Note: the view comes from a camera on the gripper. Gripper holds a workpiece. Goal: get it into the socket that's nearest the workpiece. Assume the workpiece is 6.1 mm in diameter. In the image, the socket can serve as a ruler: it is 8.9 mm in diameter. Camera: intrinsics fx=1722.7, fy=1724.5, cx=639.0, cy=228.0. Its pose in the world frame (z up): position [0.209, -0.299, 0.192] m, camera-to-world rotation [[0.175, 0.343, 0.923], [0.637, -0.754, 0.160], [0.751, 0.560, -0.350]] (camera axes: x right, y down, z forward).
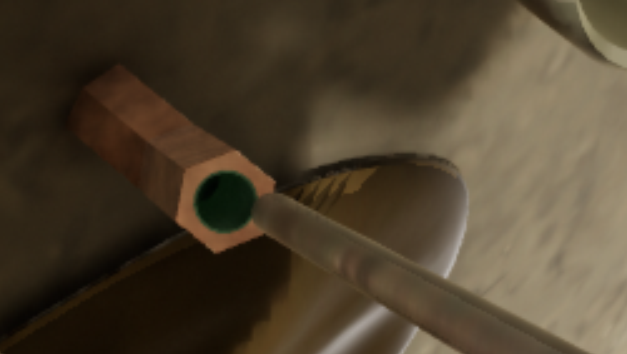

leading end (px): (270, 212)
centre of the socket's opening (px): (225, 201)
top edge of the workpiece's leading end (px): (269, 191)
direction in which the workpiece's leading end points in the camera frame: [-0.44, -0.15, 0.89]
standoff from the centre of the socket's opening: 13.2 mm
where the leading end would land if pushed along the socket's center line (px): (250, 197)
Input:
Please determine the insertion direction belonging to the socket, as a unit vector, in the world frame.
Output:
[0.68, 0.00, -0.73]
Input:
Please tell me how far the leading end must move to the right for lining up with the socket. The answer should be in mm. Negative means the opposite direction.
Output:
-3.7
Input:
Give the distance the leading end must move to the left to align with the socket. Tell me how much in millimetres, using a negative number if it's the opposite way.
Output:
3.7
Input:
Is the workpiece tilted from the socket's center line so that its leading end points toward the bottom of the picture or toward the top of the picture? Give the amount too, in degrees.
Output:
down, 1°
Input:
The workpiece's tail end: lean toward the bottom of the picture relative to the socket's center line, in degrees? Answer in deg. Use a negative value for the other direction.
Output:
-1
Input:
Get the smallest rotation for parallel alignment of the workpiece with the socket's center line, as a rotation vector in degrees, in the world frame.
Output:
[1, 0, 1]
